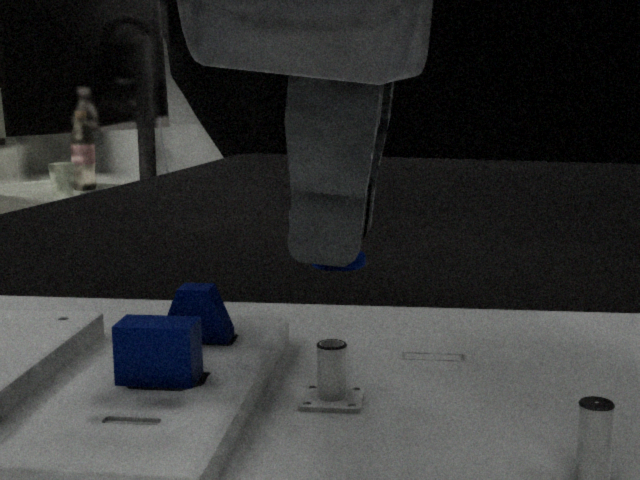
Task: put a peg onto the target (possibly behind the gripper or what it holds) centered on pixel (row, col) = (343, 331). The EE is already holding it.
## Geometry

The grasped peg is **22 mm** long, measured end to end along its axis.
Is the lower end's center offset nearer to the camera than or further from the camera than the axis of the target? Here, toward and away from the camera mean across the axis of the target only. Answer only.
Nearer
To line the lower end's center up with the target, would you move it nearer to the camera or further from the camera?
Further
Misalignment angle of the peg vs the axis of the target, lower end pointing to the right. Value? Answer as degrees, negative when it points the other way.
-0.1
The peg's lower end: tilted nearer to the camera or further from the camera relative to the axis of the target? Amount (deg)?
Nearer, 0.7°
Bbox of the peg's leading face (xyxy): [311, 260, 365, 271]
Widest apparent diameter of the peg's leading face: 54 px
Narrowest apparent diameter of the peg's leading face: 12 px
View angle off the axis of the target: 71.9°
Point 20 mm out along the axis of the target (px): [331, 273]
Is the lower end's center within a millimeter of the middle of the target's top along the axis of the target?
No
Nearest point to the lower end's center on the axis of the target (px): [331, 263]
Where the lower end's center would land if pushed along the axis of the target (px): [338, 346]
